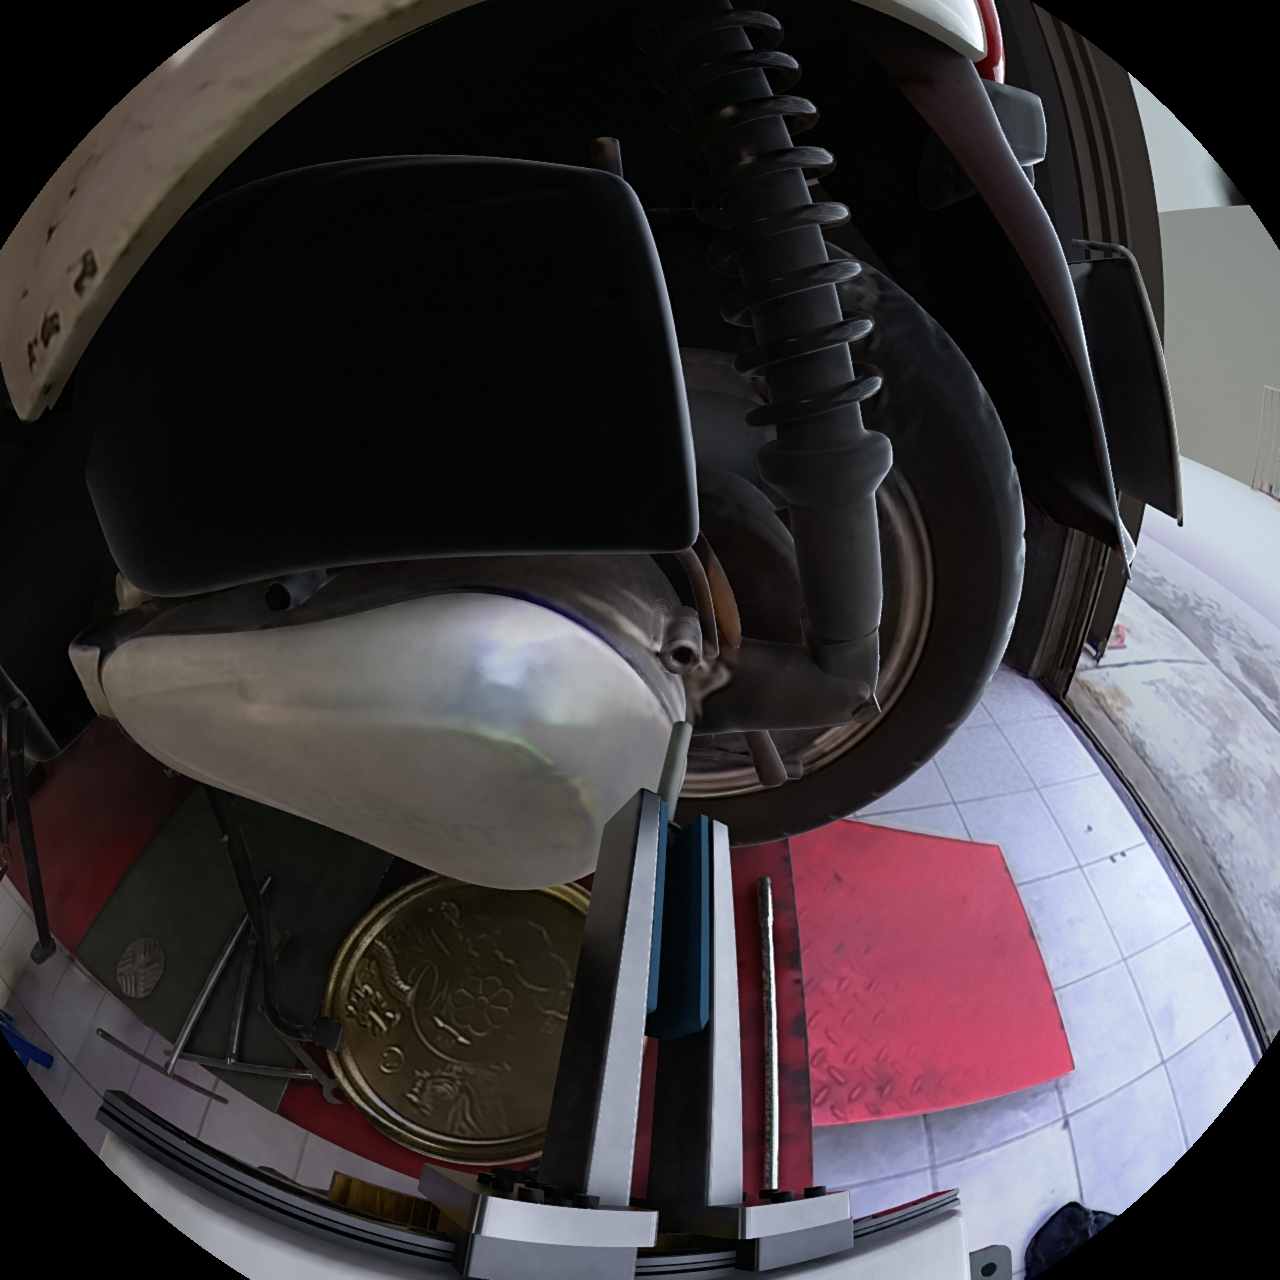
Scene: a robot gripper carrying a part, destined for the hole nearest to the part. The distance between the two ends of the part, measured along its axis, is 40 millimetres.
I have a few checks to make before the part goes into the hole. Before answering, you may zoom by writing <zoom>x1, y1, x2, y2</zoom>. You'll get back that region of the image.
<zoom>550, 640, 750, 840</zoom>
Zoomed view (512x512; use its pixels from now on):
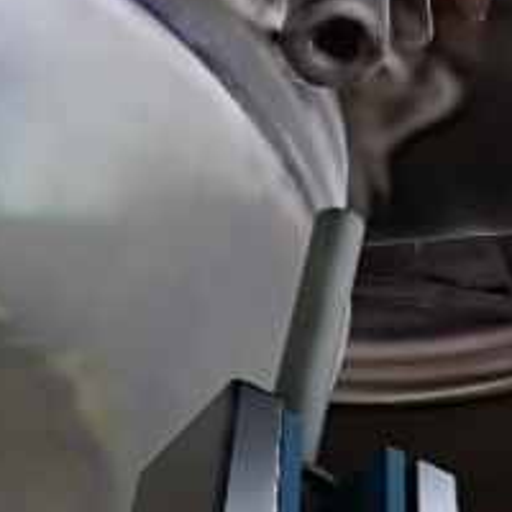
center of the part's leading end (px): (340, 219)
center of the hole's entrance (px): (334, 46)
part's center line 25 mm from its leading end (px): (298, 404)
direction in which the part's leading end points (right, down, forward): [0.22, -0.69, 0.69]
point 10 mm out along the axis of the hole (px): (331, 88)
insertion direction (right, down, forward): [0.10, -0.51, 0.85]
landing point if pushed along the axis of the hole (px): (348, 62)
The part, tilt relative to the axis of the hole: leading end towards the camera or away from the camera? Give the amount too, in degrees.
towards, 13.8°
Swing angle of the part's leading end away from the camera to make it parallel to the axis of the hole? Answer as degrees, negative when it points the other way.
13.8
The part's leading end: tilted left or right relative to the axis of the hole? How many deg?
right, 7.1°
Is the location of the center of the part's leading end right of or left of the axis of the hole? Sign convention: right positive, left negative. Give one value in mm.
2.2
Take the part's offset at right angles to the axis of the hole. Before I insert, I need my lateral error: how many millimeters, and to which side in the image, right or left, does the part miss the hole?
2.2 mm, right
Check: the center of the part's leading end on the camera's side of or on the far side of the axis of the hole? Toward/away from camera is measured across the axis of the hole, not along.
far side
